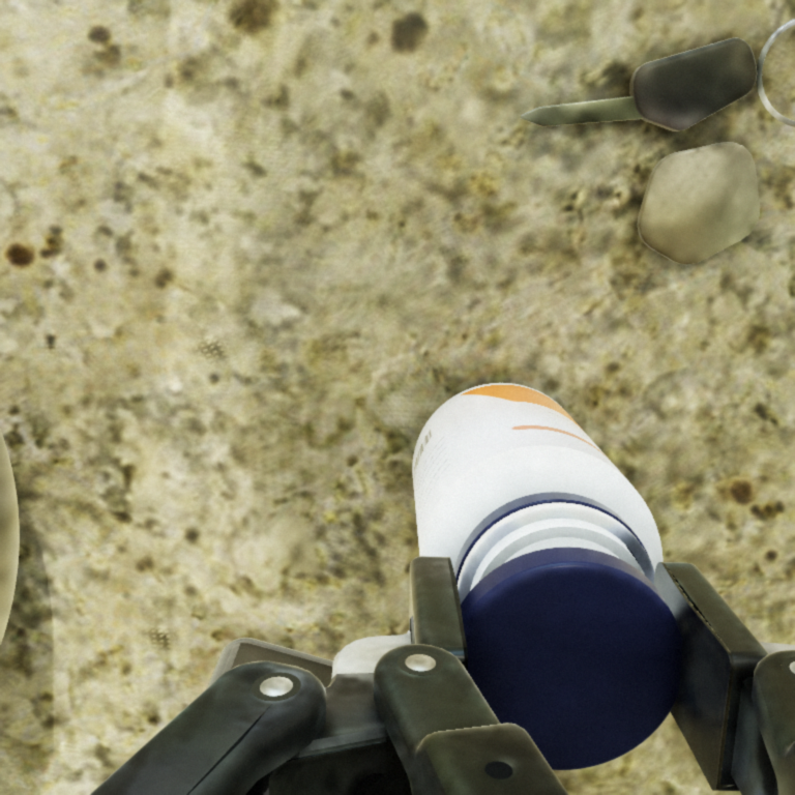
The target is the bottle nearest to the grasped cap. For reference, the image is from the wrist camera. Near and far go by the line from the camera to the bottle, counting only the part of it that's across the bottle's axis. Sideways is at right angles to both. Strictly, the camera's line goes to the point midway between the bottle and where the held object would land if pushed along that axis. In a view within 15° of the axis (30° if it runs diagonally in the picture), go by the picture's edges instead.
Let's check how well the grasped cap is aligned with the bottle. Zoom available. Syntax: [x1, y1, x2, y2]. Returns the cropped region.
[340, 405, 730, 795]
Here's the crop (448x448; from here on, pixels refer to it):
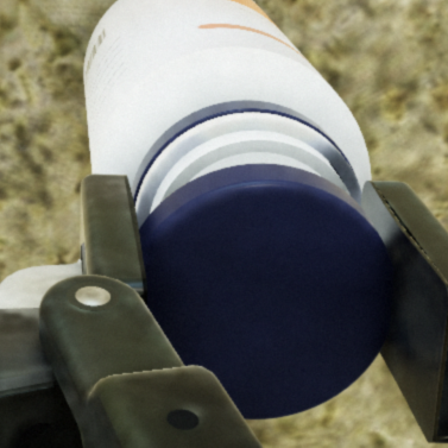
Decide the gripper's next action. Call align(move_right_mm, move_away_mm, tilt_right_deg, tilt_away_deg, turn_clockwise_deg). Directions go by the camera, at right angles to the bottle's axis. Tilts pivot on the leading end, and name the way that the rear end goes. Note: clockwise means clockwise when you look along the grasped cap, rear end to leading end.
align(2.8, 0.1, 2, -4, 0)
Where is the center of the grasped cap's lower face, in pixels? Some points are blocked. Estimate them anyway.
[253, 282]
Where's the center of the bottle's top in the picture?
[255, 238]
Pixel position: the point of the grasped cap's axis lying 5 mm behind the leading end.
[260, 301]
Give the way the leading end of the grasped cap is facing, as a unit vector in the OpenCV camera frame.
[-0.01, -0.27, 0.96]
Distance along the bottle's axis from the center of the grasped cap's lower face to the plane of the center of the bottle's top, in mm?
13.0 mm
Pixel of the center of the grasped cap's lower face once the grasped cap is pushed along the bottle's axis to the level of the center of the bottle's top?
[239, 244]
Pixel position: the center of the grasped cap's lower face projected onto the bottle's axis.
[271, 276]
